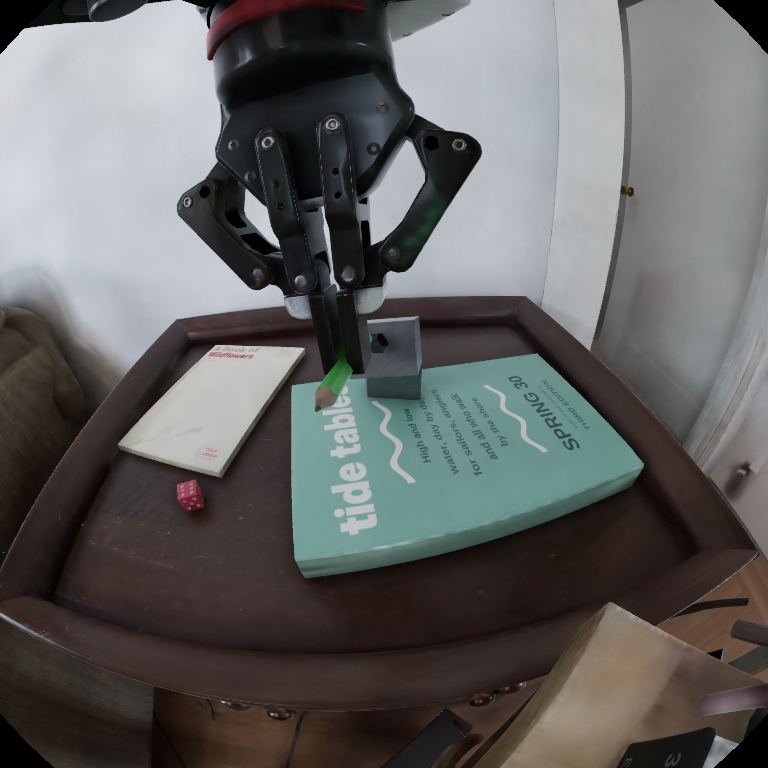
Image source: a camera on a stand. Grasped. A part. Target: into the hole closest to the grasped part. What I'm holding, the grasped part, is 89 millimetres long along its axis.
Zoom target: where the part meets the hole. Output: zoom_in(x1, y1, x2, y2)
zoom_in(330, 280, 430, 380)
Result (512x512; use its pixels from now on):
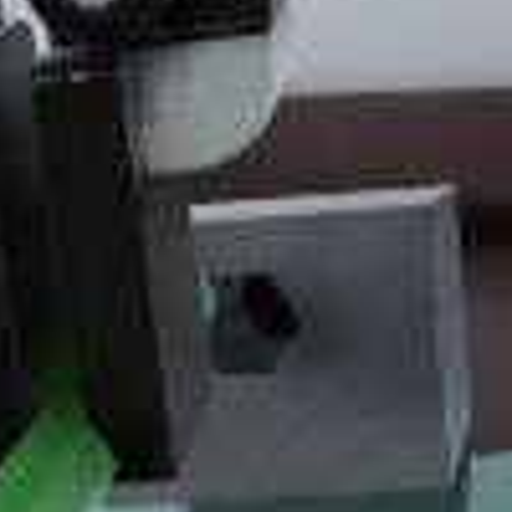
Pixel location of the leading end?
x=177, y=299
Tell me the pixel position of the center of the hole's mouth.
x=243, y=324
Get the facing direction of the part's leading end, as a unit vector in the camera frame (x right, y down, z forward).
[0.13, -0.39, 0.91]
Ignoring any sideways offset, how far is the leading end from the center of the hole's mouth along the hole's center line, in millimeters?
Unclear when looking along the axis: about 0 to 21 mm. A side view would help.
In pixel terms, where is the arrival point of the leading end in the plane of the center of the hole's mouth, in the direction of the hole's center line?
x=188, y=293
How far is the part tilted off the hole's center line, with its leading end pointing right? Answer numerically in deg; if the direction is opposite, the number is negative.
-1
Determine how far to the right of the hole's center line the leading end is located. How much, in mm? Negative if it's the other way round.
-6.4
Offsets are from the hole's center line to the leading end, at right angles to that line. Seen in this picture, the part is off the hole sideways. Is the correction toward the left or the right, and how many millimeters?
Toward the right, 6.4 mm
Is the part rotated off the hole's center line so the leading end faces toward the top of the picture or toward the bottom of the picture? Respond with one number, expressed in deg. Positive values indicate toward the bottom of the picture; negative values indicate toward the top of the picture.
-10
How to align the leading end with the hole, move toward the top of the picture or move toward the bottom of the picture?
Down
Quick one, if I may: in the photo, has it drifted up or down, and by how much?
Up, 3.4 mm
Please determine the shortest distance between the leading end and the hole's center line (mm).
7.3
